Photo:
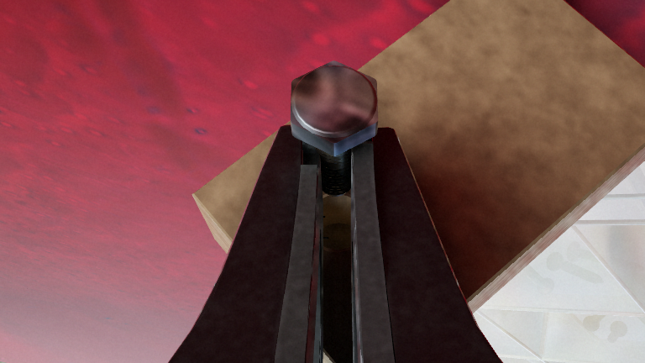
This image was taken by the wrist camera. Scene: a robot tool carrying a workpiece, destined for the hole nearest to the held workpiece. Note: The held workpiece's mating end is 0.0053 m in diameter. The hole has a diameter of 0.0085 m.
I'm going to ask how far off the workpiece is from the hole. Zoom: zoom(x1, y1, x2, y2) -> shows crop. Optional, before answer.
zoom(190, 93, 460, 363)
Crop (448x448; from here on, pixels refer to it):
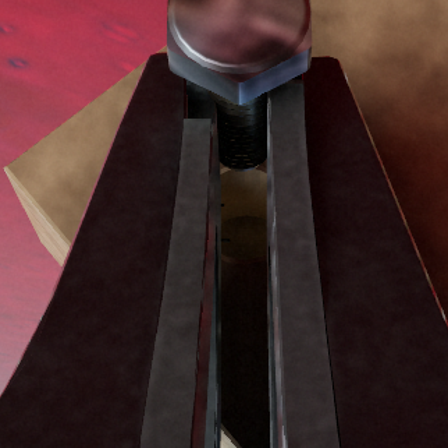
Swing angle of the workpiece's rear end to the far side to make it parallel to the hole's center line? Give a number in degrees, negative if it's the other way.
-4
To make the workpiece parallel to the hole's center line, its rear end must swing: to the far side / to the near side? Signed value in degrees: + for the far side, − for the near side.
-4
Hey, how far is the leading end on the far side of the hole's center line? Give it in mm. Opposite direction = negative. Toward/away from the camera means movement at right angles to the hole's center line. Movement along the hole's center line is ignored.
2.5
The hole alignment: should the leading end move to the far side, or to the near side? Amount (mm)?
2.5 mm to the near side
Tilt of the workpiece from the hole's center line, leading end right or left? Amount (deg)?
1° left
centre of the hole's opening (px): (244, 213)
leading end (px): (241, 148)
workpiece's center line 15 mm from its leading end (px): (239, 50)
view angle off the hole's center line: 20°
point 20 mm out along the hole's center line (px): (239, 117)
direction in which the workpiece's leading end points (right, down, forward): [0.02, 0.46, 0.89]
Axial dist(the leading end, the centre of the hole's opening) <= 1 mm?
no
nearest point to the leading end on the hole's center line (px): (242, 177)
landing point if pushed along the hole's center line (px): (243, 186)
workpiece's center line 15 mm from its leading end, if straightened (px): (237, 65)
